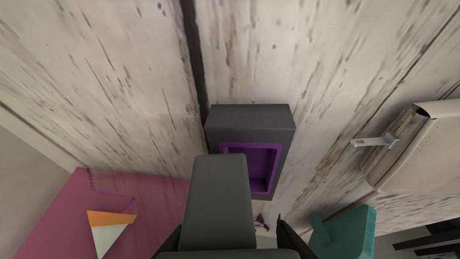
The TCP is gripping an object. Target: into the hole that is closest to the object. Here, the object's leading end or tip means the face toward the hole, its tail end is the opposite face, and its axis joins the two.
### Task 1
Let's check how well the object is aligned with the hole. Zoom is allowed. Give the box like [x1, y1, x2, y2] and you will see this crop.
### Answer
[130, 69, 320, 259]
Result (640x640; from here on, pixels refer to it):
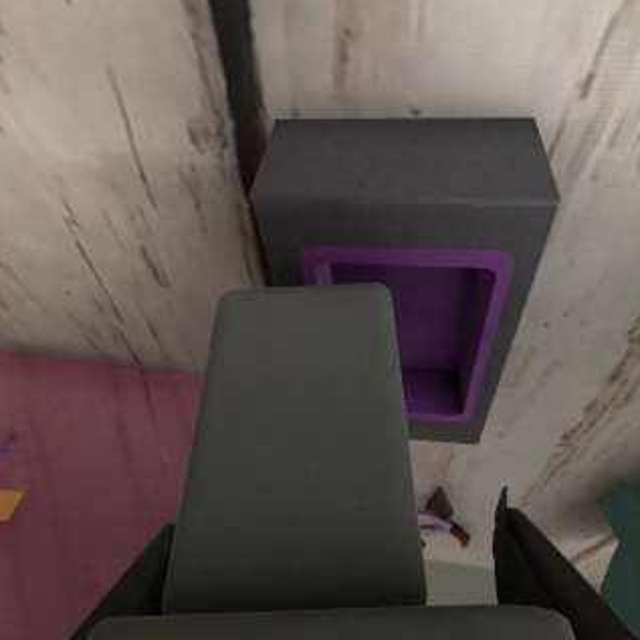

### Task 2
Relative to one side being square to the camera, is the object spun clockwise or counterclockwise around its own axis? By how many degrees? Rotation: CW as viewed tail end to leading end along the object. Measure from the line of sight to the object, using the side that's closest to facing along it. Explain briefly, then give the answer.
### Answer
Across its leading end, its midline runs from [249, 366] to [384, 360]
Square to the camera, that would run from [248, 363] to [384, 362]
So it's rolled about 5° counterclockwise
Answer: counterclockwise, 5°

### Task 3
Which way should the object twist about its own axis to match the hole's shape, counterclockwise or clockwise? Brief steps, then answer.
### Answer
Across its leading end, its midline runs from [249, 366] to [384, 360]
Matched to the hole, that would run from [249, 367] to [384, 359]
So it's rolled about 2° clockwise
Answer: counterclockwise

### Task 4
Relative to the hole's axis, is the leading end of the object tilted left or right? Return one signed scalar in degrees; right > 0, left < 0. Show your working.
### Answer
Leading end at [316, 363]
30 mm back along its center line: [315, 499]
If it were straight, that would be at [297, 498]
The difference has a component of 18.6 px right
At about 4.81 px/mm, that's 18.6 / 4.81 = 3.9 mm
Its tail end leans asin(3.9 / 30) = 7° that way, so its leading end points left
Answer: -7

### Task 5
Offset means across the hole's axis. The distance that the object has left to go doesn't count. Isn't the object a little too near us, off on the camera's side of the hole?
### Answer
Yes

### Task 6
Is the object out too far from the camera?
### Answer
No
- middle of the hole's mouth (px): [401, 353]
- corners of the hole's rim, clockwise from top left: [313, 262], [498, 268], [462, 416], [339, 407]
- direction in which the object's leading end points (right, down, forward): [-0.02, -0.70, 0.71]
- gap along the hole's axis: 6.7 mm
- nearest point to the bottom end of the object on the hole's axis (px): [400, 377]
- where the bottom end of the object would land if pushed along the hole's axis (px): [320, 339]
